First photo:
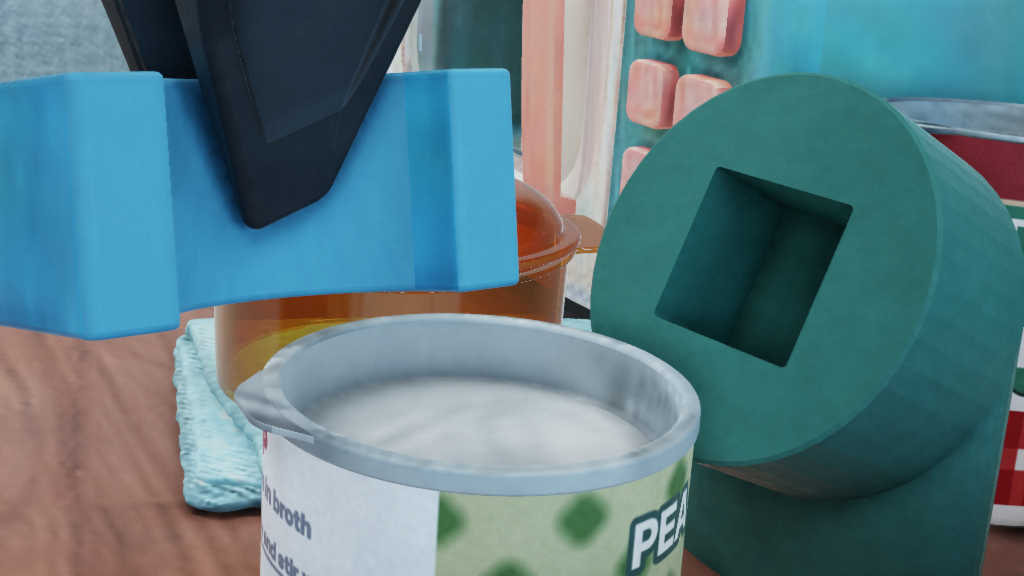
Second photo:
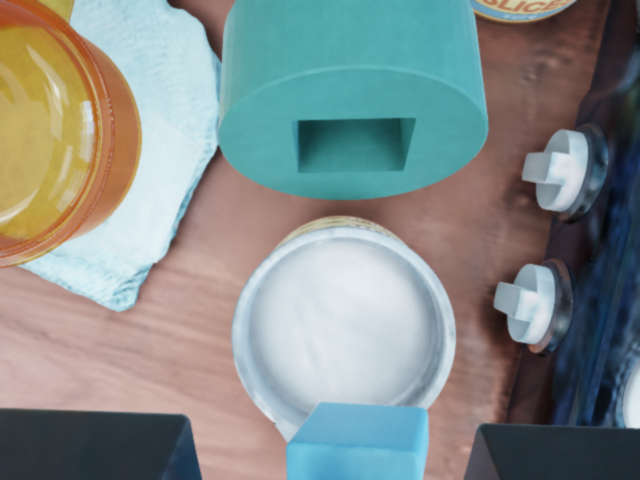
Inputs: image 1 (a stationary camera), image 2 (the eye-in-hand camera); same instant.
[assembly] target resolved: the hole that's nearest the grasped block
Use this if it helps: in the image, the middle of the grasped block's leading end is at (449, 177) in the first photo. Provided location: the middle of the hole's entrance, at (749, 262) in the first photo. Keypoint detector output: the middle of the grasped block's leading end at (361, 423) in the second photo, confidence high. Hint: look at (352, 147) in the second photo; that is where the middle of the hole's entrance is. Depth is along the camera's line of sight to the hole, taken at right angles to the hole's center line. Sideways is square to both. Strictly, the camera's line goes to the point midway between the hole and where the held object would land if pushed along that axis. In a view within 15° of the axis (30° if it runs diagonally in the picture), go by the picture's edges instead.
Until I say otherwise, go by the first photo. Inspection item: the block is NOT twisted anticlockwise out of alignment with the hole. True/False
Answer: False

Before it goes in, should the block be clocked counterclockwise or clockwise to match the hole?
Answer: clockwise

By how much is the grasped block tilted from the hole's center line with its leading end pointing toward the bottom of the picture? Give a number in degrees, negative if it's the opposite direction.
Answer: -23

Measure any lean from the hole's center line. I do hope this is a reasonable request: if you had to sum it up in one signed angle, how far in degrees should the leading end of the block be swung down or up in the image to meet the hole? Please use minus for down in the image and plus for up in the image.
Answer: -23°
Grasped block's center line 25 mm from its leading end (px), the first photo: (298, 188)
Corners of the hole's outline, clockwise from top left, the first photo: (717, 165), (854, 206), (784, 368), (652, 315)
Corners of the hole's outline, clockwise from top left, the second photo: (291, 120), (416, 117), (403, 171), (298, 173)
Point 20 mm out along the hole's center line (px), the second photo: (354, 216)
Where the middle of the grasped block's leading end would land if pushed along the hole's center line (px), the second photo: (352, 164)
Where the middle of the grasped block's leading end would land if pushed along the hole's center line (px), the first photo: (728, 314)
